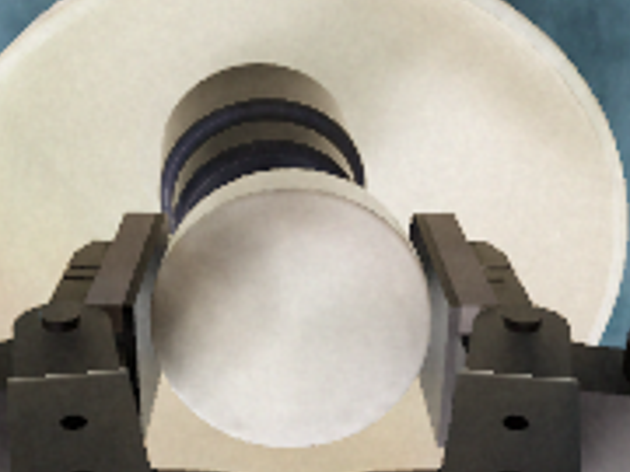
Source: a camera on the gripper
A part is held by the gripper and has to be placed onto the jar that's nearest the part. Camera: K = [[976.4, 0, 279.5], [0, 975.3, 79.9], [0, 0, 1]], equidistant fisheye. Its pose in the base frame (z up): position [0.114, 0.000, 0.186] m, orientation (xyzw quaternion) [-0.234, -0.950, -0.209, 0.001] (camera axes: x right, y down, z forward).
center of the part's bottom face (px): (290, 295)
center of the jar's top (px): (269, 229)
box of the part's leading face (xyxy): [159, 168, 421, 410]
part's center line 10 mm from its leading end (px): (291, 319)
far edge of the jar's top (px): (283, 304)
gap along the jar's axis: 28.4 mm
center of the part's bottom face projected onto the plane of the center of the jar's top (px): (272, 201)
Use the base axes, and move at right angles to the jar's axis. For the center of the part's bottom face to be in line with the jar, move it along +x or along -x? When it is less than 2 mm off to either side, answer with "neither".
+x
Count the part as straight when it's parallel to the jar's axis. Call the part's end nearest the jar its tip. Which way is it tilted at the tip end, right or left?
right
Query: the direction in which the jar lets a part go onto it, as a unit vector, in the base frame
[0.00, 0.00, -1.00]
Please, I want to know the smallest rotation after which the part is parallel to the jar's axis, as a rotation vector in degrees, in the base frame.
[-16, 2, 0]
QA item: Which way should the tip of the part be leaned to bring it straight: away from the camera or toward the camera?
The tip should be leaned 16° toward the camera.
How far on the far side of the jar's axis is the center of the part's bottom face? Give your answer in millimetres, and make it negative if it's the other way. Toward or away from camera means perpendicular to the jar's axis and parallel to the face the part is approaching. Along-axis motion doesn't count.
-5.8
